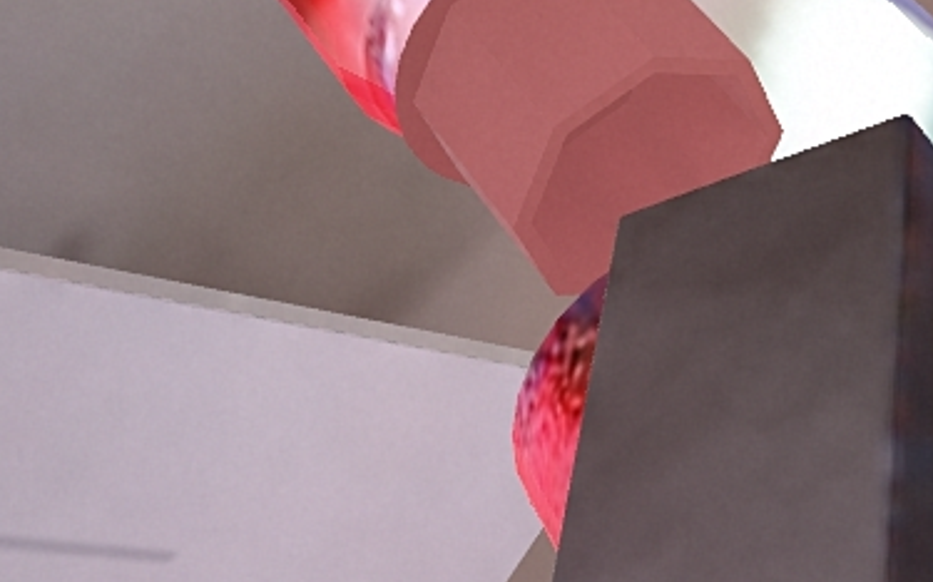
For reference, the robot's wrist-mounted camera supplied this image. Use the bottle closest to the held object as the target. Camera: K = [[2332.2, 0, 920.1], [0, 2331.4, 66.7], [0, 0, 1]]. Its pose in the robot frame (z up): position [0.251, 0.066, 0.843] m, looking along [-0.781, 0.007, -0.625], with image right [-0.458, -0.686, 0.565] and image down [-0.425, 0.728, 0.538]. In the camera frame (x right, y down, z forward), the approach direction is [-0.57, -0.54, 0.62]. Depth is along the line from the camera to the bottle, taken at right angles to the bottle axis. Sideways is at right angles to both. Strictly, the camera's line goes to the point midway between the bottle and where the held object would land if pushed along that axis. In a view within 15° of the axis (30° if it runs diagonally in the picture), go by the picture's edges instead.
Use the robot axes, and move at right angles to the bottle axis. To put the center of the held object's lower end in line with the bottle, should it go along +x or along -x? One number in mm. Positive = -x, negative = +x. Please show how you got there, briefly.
Move right ≈ 7.1 mm, along [-0.18, -0.98, 0.00]
Move farther from the camera ≈ -0.3 mm, along [-0.98, 0.18, 0.00]
x: 7.1 × -0.18 + -0.3 × -0.98 = -1.0 mm
=> +1.0
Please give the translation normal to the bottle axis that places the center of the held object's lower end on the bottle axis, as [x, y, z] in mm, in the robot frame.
[-1.0, -7.1, 0.0]
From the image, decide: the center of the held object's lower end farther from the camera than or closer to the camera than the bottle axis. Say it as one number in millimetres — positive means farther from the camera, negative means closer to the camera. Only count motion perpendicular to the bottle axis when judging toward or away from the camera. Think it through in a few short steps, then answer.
Leading end at (704, 390), bottle at (652, 178)
Gap along the axis ≈ 18.5 mm
Pushed straight on, it lands at (582, 240)
Its miss has a component of 2.4 px farther from the camera
Scale that way ≈ 8.54 px/mm
Offset = 2.4 / 8.54 = 0.3 mm
=> +0.3
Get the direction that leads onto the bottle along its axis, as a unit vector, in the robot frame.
[0.00, 0.00, -1.00]
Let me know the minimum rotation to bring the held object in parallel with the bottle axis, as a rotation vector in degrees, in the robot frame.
[1, -12, 0]
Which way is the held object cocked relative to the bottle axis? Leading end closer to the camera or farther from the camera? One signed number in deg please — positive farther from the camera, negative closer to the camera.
+11
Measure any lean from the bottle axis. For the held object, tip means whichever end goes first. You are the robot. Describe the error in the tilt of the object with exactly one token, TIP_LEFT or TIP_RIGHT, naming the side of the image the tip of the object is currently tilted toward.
TIP_RIGHT
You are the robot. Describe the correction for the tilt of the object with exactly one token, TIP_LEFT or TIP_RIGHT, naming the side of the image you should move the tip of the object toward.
TIP_LEFT
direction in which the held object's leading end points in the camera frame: [-0.45, -0.45, 0.77]
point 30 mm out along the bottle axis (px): (866, 424)
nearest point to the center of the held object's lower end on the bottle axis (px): (779, 324)
